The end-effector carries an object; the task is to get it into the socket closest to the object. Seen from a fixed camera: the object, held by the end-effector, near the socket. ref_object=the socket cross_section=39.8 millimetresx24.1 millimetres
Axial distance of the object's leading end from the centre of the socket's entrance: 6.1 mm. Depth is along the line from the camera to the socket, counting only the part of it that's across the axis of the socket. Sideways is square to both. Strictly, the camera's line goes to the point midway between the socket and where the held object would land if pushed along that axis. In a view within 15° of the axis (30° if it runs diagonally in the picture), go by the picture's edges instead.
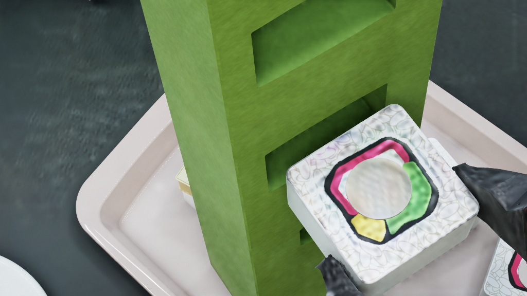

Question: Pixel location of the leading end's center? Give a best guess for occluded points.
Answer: [338, 149]
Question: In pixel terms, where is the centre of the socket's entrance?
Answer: [327, 139]
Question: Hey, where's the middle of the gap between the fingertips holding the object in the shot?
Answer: [391, 215]
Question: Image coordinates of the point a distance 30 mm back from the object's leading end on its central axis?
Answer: [404, 237]
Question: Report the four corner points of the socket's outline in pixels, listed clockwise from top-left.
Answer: [264, 154], [387, 81], [383, 125], [268, 194]
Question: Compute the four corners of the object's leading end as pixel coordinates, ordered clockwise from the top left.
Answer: [282, 170], [395, 100], [390, 130], [284, 197]
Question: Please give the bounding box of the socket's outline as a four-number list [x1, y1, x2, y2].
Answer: [264, 81, 387, 194]
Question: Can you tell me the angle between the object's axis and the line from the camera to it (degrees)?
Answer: 72.0°
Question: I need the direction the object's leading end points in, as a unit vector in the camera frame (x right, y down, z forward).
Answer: [-0.55, -0.76, 0.35]
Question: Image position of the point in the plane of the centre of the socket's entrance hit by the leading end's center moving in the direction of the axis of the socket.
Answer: [326, 133]
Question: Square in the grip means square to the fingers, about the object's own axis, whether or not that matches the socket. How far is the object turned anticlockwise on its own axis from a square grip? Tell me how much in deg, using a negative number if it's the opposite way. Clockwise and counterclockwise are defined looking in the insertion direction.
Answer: -2.5
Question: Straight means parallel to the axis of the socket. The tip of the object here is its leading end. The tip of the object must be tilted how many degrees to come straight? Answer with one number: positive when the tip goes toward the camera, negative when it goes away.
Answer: -4.5°
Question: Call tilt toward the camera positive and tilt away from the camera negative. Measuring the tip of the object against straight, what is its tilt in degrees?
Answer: +4.5°
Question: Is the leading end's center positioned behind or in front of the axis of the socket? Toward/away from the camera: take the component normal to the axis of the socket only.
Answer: In front
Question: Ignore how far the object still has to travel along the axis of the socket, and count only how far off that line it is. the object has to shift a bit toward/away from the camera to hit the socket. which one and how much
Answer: away, 3.2 mm
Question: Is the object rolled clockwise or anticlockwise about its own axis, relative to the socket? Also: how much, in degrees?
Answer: Anticlockwise, 2.4°
